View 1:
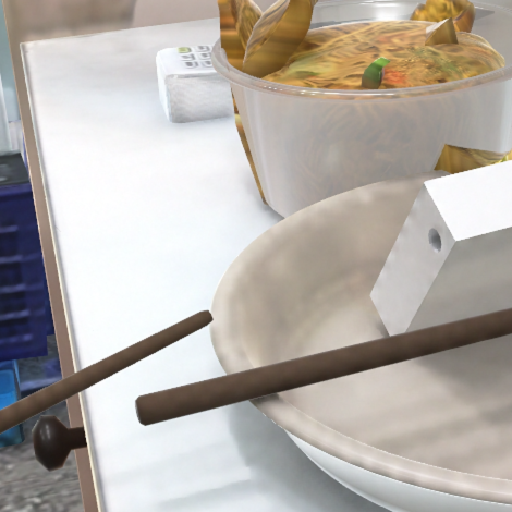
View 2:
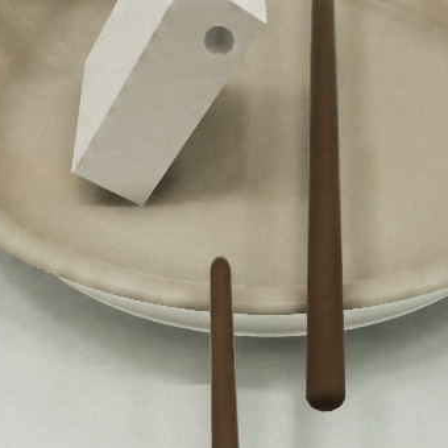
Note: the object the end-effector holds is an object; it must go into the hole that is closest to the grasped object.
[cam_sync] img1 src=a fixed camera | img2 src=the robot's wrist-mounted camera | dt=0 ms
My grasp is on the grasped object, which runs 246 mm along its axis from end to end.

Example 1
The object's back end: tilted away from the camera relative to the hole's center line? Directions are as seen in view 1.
yes
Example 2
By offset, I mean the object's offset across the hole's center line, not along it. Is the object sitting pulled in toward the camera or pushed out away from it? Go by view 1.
Pushed out away from the camera, 2.7 mm.
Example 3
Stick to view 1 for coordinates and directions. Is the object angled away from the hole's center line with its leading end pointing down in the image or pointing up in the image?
up
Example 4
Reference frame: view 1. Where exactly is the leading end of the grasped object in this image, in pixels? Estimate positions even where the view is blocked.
(210, 315)
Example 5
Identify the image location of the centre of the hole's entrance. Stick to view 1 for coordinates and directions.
(434, 240)
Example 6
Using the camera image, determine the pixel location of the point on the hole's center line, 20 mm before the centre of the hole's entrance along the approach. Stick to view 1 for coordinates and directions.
(370, 257)
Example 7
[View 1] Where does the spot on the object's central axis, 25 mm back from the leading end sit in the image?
(124, 358)
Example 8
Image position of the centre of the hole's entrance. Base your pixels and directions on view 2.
(219, 41)
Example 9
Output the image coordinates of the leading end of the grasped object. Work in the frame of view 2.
(220, 260)
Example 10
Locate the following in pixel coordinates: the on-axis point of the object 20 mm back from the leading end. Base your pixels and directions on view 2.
(222, 352)
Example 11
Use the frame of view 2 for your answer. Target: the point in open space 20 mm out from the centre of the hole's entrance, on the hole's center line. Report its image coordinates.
(219, 93)
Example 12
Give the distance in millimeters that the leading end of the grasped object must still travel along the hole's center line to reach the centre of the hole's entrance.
67.1 mm
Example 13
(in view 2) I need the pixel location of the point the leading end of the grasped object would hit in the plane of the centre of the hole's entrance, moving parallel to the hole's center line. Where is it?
(218, 60)
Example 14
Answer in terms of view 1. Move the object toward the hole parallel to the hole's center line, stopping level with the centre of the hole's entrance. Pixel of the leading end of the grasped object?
(434, 255)
